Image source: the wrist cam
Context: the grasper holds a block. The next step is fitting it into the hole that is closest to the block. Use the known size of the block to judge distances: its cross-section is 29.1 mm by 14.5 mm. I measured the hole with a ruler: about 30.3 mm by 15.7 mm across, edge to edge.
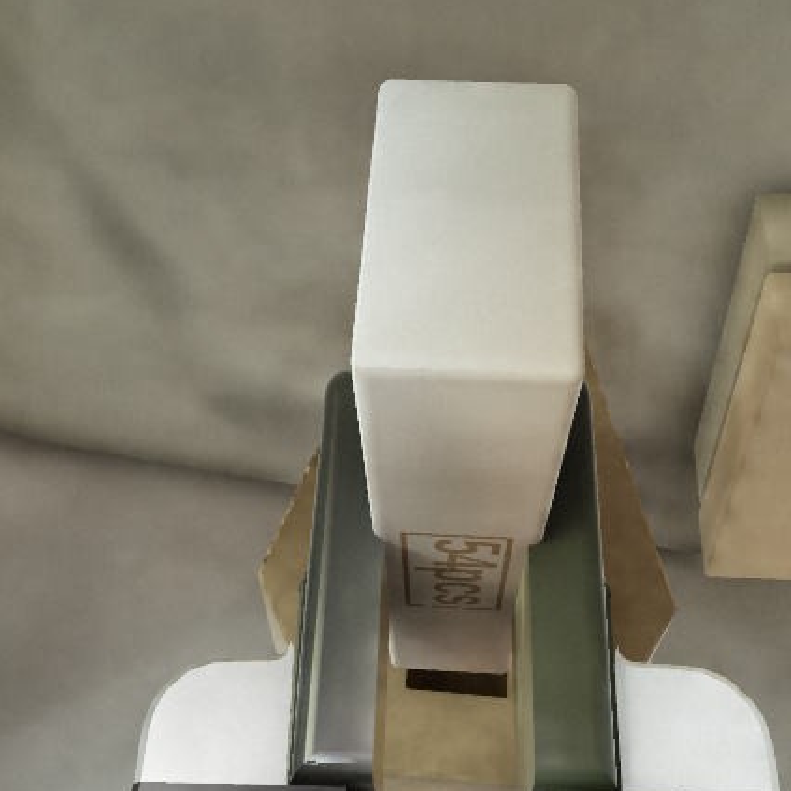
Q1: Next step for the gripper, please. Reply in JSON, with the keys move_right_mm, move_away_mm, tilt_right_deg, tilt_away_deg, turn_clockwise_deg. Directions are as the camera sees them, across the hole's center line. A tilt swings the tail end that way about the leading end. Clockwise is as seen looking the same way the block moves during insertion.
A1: {"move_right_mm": 2.1, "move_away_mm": 3.4, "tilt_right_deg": 1, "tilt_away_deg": 8, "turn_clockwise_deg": 1}

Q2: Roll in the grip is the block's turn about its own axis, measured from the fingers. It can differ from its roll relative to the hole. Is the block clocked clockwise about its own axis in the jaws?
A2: yes
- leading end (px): (454, 558)
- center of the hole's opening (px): (466, 588)
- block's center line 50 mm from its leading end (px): (464, 369)
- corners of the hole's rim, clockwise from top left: (419, 492), (522, 500), (519, 698), (402, 688)
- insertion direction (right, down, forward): [-0.01, 0.61, 0.79]
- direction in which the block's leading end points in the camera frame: [0.03, 0.50, 0.86]
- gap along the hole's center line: 16 mm
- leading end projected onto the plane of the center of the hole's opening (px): (448, 608)
